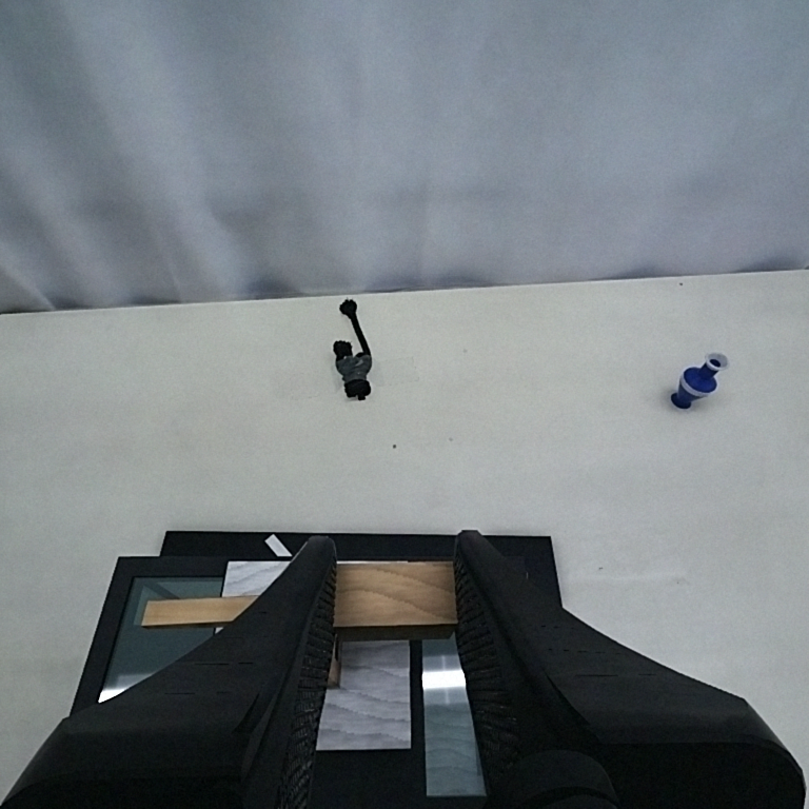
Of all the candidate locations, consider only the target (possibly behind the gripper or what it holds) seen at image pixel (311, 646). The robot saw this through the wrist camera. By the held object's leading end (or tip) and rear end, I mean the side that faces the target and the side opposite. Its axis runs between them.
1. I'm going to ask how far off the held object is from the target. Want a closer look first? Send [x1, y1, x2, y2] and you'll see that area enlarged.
[130, 399, 540, 809]
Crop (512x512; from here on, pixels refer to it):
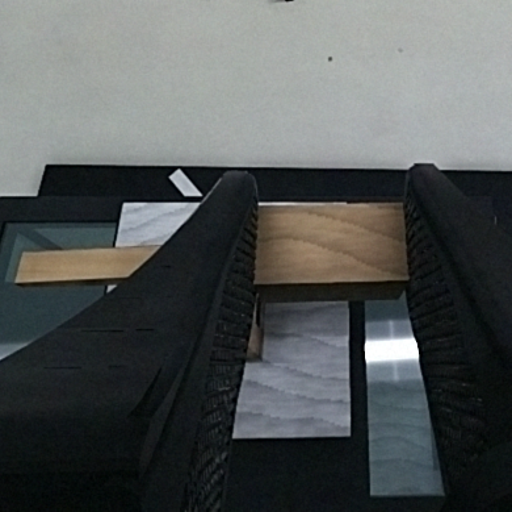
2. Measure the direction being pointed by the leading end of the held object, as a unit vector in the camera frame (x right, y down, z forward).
[-0.03, 0.58, 0.82]
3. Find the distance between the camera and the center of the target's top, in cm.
16.9 cm
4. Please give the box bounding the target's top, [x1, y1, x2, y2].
[76, 200, 352, 443]
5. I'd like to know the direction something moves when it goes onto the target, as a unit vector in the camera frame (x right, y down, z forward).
[-0.04, 0.55, 0.83]
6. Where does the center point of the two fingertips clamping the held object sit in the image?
(330, 211)
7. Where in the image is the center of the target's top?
(226, 309)
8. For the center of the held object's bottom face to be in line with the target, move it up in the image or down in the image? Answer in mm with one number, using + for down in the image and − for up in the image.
3.7
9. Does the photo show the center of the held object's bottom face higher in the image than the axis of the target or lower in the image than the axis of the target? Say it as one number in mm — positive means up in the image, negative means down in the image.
3.7
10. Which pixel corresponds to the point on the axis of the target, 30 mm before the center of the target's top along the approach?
(209, 288)
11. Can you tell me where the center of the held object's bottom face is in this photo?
(213, 267)
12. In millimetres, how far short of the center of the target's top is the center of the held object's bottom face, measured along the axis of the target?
Hard to tell when looking along the axis: about 19 to 37 mm. A side view would help.
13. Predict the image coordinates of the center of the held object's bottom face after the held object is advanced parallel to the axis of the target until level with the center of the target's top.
(230, 292)
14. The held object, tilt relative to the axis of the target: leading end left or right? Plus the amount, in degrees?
right, 1°
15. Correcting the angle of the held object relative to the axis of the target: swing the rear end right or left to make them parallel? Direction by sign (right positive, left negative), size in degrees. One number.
1
